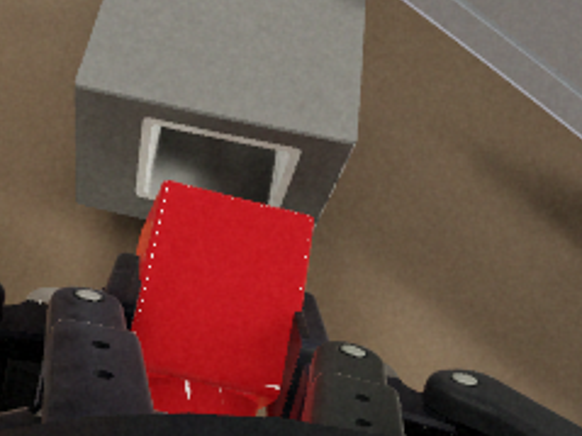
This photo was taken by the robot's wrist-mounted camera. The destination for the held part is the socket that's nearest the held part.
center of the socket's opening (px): (212, 174)
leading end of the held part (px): (222, 225)
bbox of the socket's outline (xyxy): [144, 124, 291, 218]
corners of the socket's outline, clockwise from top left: (152, 124), (291, 152), (266, 218), (144, 193)
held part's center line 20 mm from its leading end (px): (206, 311)
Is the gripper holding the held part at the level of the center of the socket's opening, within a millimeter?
no
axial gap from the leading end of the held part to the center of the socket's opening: 0.0219 m
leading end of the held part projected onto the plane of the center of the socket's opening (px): (237, 142)
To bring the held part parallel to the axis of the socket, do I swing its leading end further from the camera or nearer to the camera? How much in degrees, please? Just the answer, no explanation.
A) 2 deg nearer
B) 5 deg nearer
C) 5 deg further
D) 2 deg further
C
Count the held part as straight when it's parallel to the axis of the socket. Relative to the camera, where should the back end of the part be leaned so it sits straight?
Toward the camera
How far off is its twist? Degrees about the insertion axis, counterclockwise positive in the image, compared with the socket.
-7
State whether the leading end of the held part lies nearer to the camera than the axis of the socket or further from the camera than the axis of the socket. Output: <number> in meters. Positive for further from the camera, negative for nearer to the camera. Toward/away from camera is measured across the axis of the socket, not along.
-0.0160
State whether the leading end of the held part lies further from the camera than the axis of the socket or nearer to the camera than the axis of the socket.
nearer
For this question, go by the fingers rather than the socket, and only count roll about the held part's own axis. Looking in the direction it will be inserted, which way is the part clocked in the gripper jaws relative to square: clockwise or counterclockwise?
Clockwise
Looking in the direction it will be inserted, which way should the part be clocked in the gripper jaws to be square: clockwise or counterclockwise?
Counterclockwise
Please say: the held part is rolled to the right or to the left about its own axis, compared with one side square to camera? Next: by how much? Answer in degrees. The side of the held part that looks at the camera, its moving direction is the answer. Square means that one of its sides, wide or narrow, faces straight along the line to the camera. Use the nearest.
9 deg right
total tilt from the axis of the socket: 5 deg
